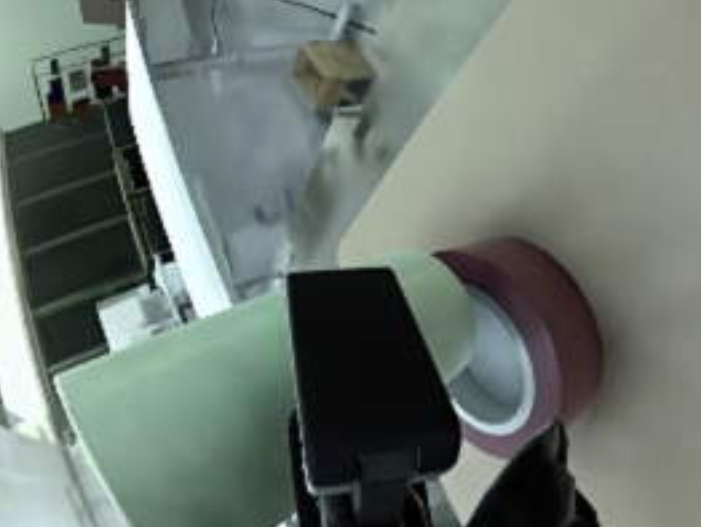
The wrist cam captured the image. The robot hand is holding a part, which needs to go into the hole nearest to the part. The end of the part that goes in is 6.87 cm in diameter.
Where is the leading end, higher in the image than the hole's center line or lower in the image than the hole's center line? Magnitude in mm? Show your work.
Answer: Leading end at [424, 312], hole at [471, 361]
Gap along the axis ≈ 17.4 mm
Pushed straight in, it lands at [450, 301]
Its miss has a component of 62.4 px up in the image
Scale that way ≈ 1.96 px/mm
Offset = 62.4 / 1.96 = 31.8 mm
Answer: higher, 31.8 mm
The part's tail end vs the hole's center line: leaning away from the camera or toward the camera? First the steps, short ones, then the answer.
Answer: If it were straight, the part would be seen about 57° from end-on
It's seen about 49° from end-on
Its tail end leans 57 - 49 = 8° toward the camera, so its leading end points away from the camera
Answer: toward
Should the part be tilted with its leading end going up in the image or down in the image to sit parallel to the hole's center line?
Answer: down
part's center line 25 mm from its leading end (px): [388, 333]
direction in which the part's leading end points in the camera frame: [0.71, -0.41, 0.58]
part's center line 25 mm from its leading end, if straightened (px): [382, 330]
